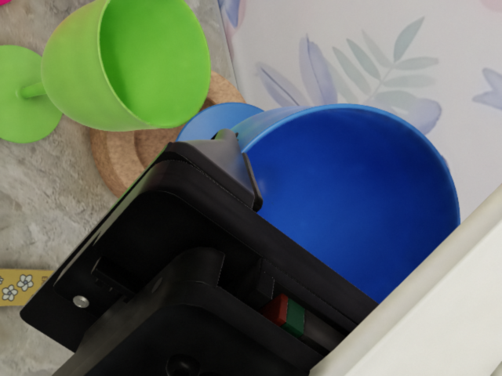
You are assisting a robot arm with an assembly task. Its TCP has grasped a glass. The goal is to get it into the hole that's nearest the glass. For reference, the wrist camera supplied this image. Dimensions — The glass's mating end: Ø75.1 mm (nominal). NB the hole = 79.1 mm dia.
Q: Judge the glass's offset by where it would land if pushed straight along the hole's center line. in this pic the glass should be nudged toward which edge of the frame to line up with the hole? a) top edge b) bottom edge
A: a

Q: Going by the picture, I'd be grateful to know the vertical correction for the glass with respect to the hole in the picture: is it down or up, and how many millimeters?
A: Up, 11 mm

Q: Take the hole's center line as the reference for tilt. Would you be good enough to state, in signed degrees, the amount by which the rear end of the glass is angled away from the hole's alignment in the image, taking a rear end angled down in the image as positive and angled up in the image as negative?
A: +3°

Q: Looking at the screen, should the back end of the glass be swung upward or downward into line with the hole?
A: upward

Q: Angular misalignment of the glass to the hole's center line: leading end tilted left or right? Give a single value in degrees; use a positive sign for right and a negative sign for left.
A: 1
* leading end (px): x=232, y=164
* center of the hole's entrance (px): x=183, y=139
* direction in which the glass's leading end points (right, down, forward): [-0.23, -0.18, 0.96]

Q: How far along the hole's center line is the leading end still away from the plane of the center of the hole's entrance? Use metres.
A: Hard to tell when looking along the axis: probably 0.086 to 0.130 m. A side view would help.
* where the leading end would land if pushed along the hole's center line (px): x=202, y=152
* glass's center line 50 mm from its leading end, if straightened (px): x=253, y=173
